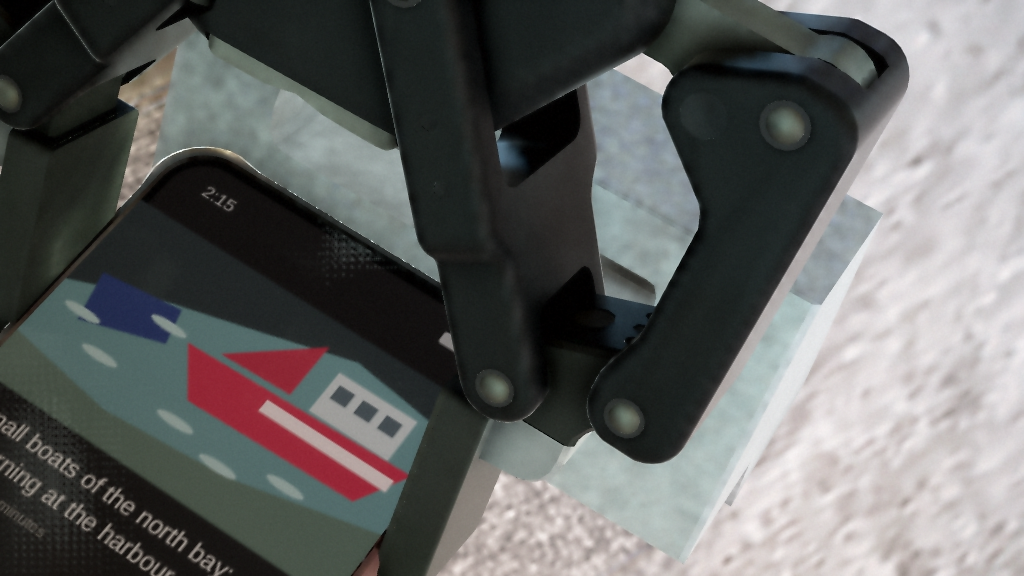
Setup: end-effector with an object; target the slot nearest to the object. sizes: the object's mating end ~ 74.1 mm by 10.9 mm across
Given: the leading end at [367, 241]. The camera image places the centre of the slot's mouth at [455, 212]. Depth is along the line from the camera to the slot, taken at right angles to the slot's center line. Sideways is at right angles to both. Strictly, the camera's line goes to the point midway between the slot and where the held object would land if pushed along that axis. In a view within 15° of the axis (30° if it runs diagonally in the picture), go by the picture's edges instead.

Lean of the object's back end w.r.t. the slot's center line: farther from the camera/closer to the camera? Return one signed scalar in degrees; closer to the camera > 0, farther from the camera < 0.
-23
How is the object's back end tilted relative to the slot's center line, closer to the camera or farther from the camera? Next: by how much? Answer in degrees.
farther, 23°
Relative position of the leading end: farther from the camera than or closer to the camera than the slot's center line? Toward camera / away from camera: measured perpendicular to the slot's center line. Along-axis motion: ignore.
farther
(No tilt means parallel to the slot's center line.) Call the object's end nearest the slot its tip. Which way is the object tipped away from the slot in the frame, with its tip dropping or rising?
rising
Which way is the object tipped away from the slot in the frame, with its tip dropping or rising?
rising
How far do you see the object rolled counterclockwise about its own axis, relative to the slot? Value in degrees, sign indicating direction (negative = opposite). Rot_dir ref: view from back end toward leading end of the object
-1
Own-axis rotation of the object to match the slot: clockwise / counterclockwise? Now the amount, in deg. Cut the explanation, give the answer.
counterclockwise, 1°
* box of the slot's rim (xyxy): [264, 73, 663, 354]
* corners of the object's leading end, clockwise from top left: [220, 136], [521, 319], [516, 348], [223, 169]
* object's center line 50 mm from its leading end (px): [180, 461]
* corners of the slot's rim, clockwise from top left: [282, 73], [663, 289], [633, 354], [264, 142]
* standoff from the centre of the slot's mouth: 17 mm
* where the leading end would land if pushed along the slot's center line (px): [415, 201]
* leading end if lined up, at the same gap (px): [408, 252]
